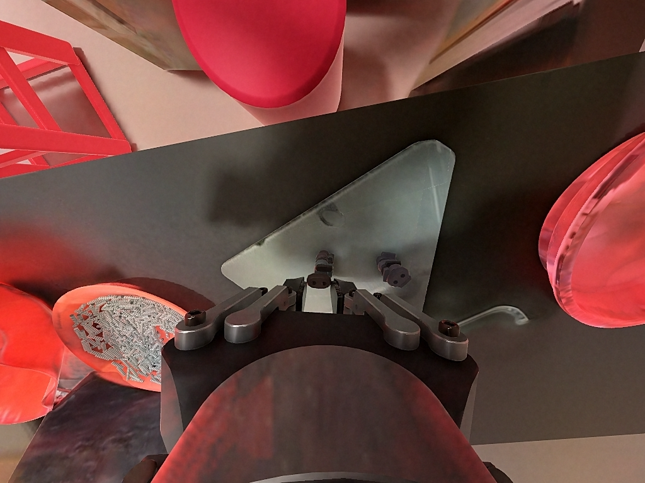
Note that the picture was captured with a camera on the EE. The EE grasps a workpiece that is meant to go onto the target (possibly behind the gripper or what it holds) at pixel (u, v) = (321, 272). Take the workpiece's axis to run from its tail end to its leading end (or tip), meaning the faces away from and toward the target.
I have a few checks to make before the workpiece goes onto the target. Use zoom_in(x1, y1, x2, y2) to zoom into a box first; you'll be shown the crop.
zoom_in(260, 240, 360, 340)
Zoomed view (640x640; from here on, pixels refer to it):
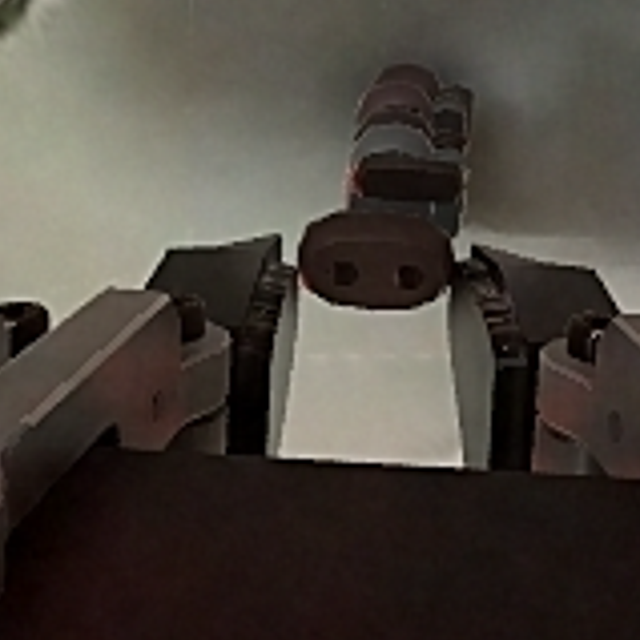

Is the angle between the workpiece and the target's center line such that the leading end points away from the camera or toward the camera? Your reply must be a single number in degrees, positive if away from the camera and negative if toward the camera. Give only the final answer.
-2

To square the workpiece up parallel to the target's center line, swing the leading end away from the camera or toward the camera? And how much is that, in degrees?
away, 2 degrees

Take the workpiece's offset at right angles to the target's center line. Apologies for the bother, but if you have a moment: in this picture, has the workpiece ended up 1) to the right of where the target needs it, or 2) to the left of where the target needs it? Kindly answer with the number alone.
2

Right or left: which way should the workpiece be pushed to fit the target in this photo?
It should be pushed to the right.
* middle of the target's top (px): (390, 205)
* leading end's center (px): (376, 244)
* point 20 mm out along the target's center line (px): (388, 287)
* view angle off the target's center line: 33 degrees
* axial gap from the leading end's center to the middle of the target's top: 9.6 mm
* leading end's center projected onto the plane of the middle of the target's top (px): (377, 206)
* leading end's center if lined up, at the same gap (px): (389, 242)
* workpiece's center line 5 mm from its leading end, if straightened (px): (375, 264)
